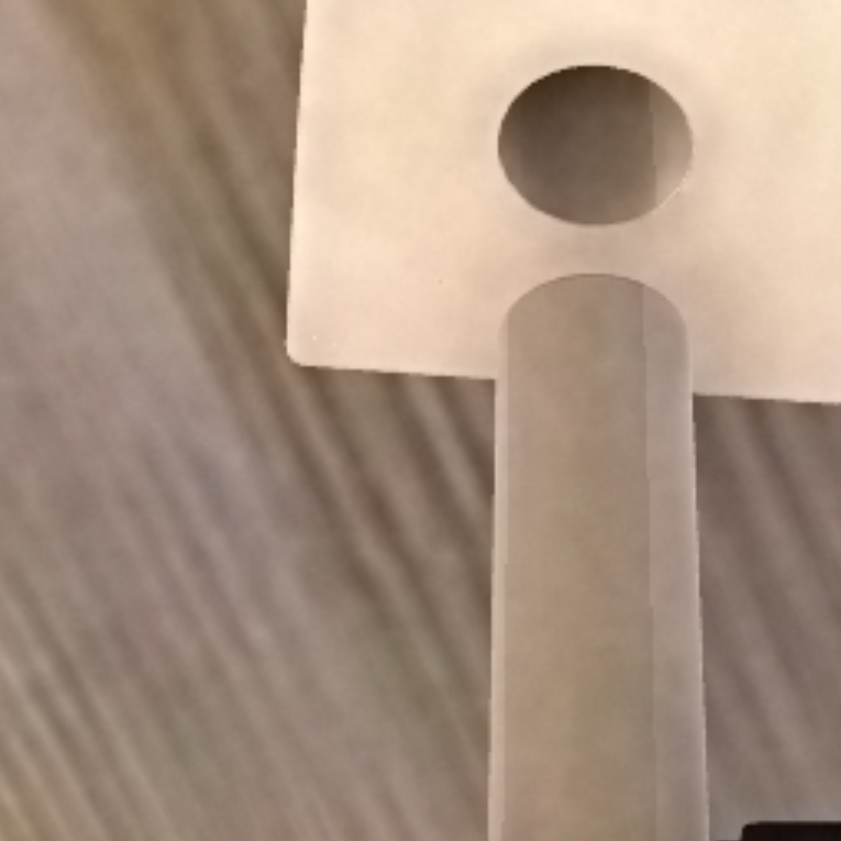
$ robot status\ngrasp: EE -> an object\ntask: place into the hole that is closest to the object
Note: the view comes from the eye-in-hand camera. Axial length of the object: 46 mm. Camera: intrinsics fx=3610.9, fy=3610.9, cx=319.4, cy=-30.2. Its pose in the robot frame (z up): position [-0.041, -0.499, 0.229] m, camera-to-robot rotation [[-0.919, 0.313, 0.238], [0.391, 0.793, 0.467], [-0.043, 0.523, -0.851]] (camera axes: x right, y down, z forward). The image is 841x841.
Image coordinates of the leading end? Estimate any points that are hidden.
(593, 334)
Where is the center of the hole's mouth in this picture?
(595, 148)
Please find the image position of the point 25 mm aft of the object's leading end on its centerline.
(598, 799)
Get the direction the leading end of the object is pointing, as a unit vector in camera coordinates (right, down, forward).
[0.05, -0.66, 0.75]
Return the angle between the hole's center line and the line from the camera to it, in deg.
34.4°
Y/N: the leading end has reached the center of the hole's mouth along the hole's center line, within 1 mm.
no
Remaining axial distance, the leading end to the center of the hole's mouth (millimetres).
15.2 mm
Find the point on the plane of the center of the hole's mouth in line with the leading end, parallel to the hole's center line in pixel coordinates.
(586, 143)
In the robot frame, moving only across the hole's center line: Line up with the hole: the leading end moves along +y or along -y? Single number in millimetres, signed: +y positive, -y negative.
0.4
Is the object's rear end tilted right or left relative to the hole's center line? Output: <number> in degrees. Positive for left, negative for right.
1.1
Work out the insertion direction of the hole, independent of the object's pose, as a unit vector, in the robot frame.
[0.00, 0.00, -1.00]
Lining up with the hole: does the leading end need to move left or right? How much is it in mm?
right, 0.4 mm
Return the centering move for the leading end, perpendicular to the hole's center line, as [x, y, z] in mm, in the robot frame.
[-0.3, 0.4, 0.0]
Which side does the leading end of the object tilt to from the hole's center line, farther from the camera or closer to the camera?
closer
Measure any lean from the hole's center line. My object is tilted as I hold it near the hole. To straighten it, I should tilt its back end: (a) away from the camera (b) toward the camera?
b
